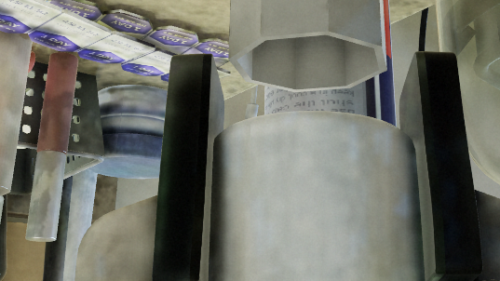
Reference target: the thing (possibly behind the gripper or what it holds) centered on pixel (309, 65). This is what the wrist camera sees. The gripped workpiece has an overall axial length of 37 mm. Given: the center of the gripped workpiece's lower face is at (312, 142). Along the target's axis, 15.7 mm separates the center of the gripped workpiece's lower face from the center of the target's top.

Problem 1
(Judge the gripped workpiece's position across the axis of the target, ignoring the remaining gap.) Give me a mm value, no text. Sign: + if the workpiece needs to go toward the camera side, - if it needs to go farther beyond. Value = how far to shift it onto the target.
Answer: -2.2

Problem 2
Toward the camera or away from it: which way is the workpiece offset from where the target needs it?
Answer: Toward

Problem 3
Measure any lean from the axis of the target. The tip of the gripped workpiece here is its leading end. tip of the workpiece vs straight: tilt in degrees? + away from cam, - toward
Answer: +4°

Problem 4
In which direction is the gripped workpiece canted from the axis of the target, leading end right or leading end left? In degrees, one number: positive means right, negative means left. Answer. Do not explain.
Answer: 0

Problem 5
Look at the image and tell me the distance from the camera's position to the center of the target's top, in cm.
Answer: 12.3 cm

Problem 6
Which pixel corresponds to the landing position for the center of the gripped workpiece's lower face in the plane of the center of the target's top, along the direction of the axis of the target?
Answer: (311, 60)

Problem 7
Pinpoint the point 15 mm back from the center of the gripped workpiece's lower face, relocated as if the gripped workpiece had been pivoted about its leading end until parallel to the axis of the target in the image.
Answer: (313, 229)
